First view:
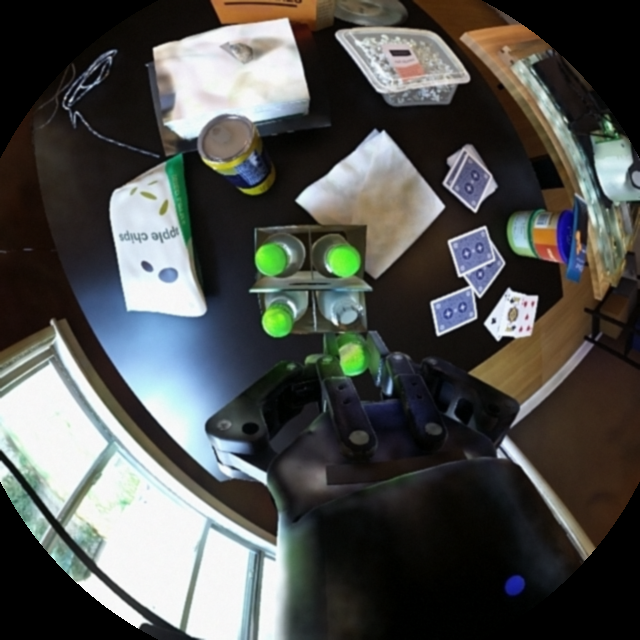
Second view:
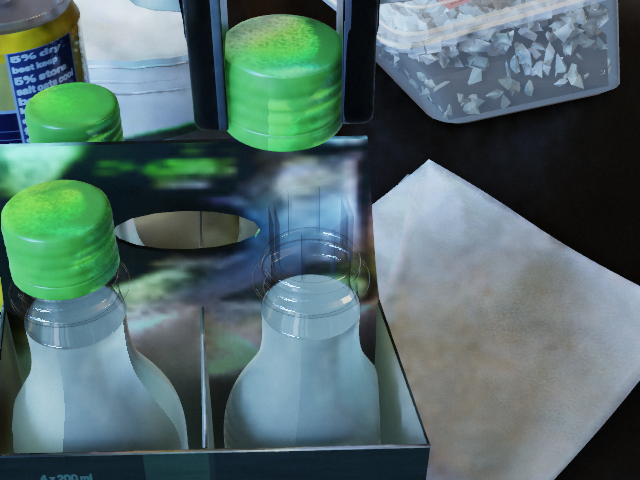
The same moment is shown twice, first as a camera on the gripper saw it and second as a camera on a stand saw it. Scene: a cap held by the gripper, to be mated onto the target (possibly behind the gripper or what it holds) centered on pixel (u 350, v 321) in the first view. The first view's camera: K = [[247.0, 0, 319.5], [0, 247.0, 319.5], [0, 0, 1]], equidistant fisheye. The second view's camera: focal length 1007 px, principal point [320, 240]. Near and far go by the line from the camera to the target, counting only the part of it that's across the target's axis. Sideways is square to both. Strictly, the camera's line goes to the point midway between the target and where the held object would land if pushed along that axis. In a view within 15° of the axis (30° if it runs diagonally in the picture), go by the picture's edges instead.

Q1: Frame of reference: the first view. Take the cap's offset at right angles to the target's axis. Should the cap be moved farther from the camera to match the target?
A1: No

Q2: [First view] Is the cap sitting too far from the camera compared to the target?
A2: Yes

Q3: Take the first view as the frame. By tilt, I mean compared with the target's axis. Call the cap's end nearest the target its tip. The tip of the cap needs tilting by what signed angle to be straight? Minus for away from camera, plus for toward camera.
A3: -3°

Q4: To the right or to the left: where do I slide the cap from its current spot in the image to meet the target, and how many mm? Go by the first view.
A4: To the right, 10.2 mm
